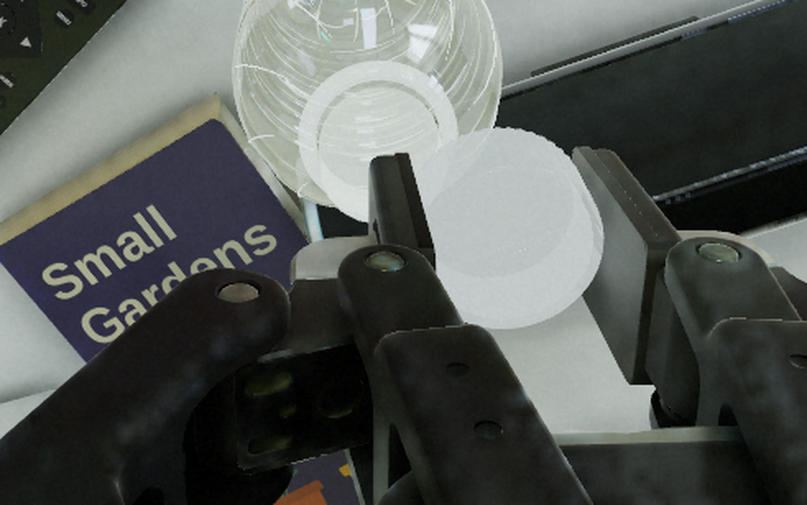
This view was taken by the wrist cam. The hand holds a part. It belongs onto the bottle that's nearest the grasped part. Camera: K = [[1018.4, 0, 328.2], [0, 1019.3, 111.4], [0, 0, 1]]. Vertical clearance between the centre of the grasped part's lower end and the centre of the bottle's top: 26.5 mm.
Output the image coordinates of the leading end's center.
(494, 209)
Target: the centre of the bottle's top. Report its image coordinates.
(383, 167)
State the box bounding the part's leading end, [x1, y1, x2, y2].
[405, 126, 584, 286]
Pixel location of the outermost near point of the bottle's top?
(366, 110)
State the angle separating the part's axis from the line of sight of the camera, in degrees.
30°
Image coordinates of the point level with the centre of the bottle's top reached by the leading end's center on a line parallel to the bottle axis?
(469, 144)
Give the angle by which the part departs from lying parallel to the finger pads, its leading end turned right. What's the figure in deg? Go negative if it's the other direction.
0
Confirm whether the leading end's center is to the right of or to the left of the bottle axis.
Right
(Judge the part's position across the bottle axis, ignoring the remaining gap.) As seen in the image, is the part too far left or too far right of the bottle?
Too far right
